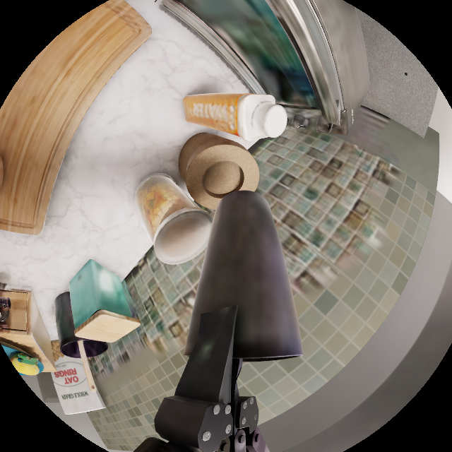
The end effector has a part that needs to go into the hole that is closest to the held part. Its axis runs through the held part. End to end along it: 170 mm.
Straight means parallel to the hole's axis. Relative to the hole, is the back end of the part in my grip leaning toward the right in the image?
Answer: No
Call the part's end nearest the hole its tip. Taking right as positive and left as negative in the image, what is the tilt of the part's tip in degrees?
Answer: 11°
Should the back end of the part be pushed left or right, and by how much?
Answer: Right, 11°
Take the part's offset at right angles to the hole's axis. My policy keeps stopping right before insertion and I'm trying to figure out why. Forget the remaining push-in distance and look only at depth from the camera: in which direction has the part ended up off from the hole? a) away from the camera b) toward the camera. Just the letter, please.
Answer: b
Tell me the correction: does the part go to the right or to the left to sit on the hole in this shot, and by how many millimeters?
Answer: To the left, 13.2 millimeters
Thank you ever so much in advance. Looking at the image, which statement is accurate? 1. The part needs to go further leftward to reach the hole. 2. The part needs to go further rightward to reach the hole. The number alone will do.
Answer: 1
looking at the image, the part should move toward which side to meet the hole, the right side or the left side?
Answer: the left side
